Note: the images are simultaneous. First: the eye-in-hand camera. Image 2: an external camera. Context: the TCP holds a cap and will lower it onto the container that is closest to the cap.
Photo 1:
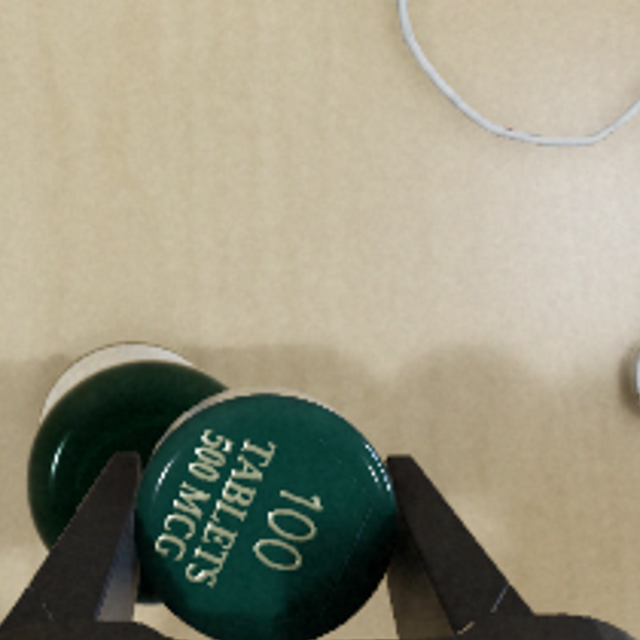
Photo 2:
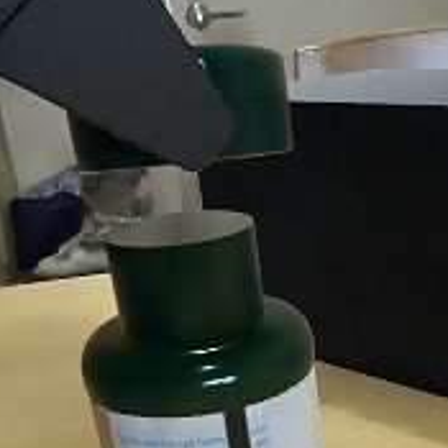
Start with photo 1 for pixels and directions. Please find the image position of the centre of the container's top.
[162, 511]
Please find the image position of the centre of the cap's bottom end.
[262, 503]
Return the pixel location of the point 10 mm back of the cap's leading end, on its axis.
[264, 516]
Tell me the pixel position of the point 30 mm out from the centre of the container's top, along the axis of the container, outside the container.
[178, 551]
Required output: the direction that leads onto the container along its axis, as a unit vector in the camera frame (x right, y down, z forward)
[-0.20, 0.08, 0.98]
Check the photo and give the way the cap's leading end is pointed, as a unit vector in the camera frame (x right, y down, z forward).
[-0.07, 0.07, 1.00]
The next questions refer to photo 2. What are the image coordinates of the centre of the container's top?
[179, 227]
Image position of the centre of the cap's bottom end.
[188, 162]
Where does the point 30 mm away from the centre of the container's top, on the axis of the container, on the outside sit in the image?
[154, 72]
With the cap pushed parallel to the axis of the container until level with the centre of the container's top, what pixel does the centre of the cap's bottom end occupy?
[200, 242]
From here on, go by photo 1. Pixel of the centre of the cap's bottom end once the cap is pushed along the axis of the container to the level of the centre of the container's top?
[247, 487]
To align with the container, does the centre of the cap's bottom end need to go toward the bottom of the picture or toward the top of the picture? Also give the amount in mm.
4.0 mm down
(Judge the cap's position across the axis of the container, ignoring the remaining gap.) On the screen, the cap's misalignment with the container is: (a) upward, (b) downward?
(a) upward
